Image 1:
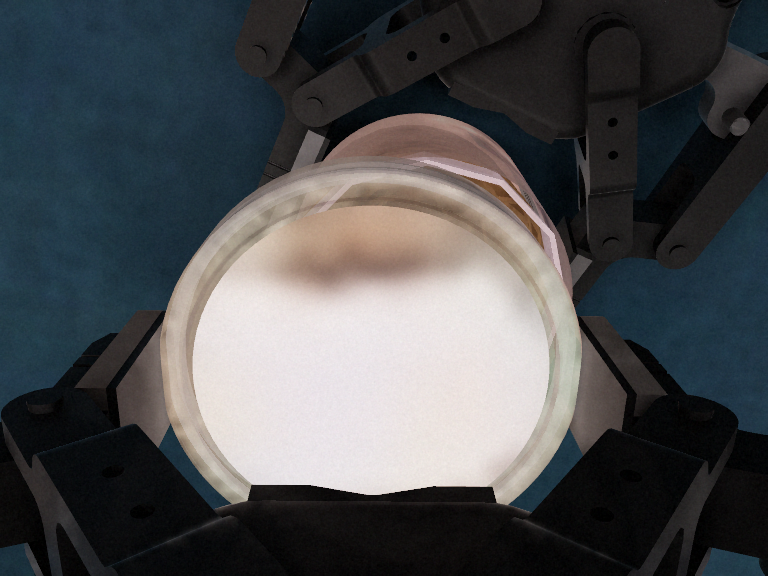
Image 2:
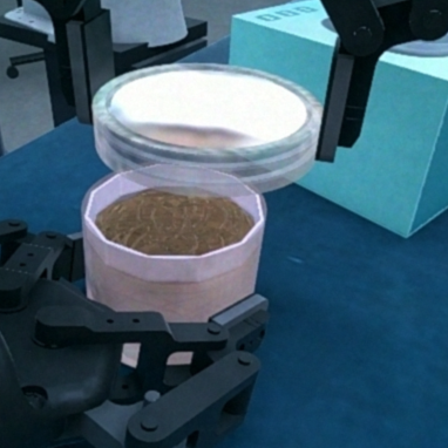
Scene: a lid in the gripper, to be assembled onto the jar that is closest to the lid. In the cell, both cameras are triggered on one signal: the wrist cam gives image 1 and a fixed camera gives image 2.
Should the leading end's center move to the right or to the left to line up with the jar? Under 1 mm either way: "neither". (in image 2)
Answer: left

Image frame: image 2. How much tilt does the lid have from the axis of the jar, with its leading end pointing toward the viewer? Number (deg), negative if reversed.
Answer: -1

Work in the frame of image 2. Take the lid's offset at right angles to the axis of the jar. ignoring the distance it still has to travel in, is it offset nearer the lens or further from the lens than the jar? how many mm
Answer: nearer the lens, 7 mm

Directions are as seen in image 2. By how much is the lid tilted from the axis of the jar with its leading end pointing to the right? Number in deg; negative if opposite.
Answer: 0

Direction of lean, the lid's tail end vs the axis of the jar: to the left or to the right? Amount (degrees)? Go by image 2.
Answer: 0 degrees
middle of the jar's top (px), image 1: (418, 304)
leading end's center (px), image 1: (371, 348)
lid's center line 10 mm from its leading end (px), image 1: (371, 370)
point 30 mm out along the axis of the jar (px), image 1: (428, 356)
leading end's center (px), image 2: (207, 139)
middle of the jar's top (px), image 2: (178, 205)
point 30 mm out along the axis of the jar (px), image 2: (178, 140)
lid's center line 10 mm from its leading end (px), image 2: (208, 114)
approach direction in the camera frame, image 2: [-0.05, 0.80, 0.60]
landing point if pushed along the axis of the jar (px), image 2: (204, 215)
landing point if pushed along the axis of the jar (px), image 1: (370, 289)

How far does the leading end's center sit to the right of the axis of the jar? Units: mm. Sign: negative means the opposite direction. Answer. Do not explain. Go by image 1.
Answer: -12

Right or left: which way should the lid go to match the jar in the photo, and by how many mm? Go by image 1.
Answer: Right, 12 mm

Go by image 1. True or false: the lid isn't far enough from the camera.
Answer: True
